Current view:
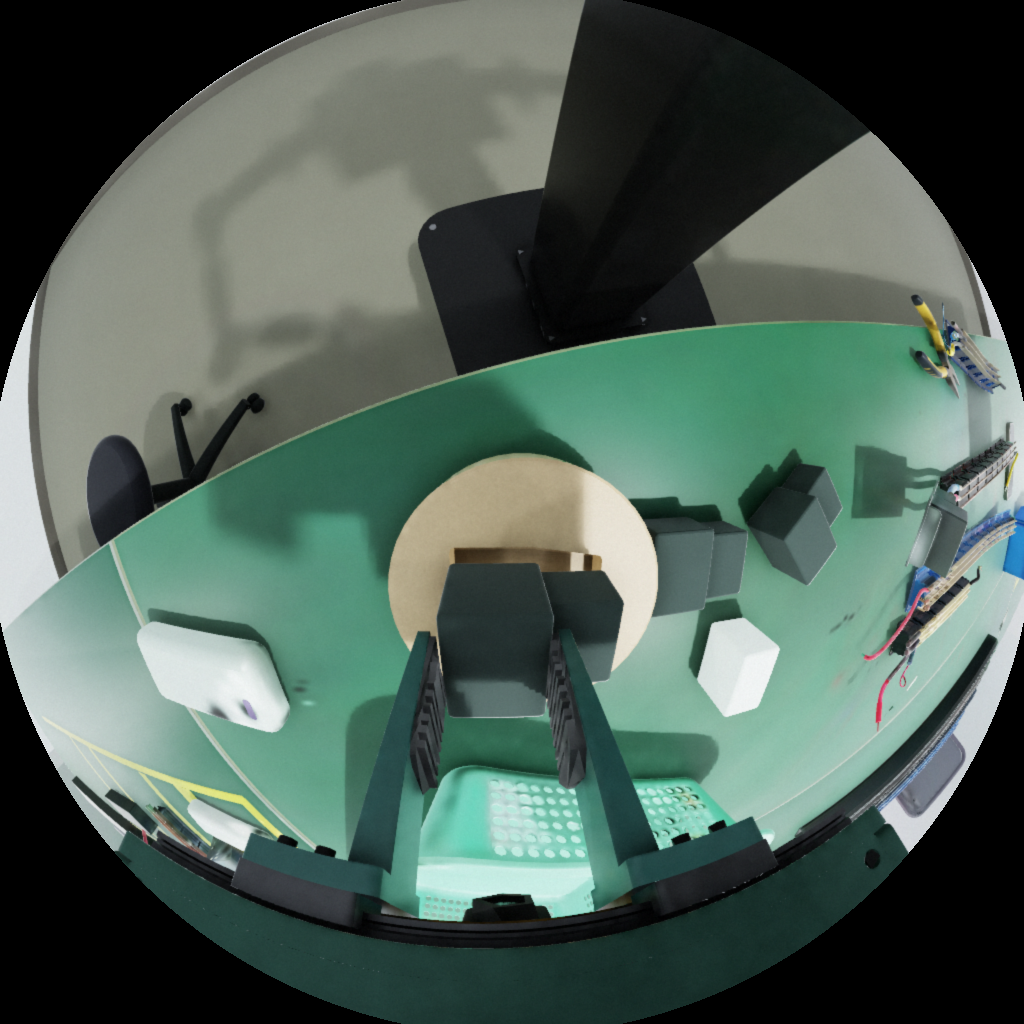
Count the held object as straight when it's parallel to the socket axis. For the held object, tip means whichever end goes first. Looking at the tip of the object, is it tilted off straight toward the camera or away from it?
Toward

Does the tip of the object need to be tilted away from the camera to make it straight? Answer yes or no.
yes
